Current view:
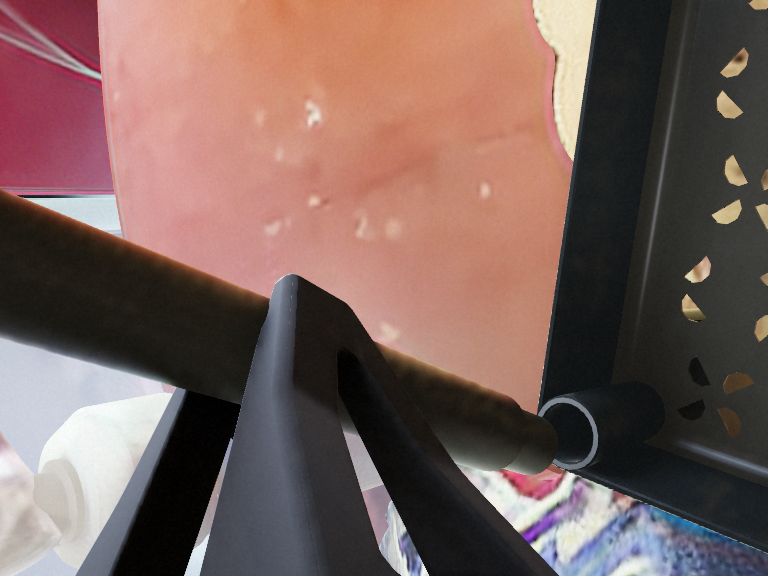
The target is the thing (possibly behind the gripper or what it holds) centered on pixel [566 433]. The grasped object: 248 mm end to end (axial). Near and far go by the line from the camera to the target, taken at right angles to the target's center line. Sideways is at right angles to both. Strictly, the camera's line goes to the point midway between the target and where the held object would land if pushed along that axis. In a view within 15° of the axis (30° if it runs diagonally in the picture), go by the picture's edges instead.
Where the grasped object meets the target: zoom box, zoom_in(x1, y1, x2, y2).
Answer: zoom_in(420, 326, 670, 576)
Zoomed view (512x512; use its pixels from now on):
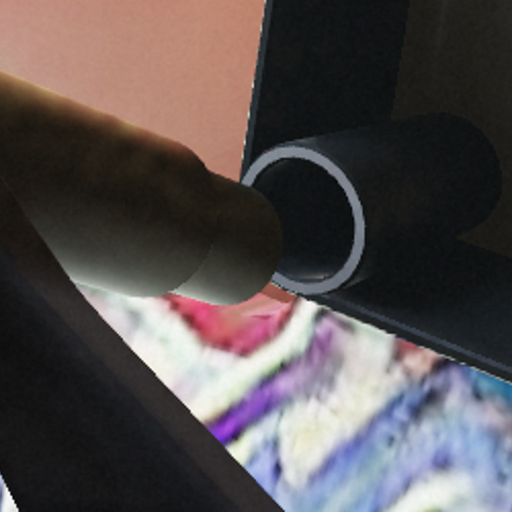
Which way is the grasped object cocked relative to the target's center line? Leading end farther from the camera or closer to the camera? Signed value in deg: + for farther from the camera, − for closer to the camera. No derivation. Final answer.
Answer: +12
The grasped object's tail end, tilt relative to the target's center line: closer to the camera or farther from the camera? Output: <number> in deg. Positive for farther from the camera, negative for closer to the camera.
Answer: -12
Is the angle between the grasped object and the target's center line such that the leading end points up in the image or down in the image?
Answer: Down
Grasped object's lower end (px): [229, 244]
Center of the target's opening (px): [299, 220]
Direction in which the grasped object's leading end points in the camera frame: [0.61, 0.30, 0.73]
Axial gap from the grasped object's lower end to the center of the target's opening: 13.4 mm
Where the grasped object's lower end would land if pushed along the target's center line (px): [296, 222]
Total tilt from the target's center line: 21 deg
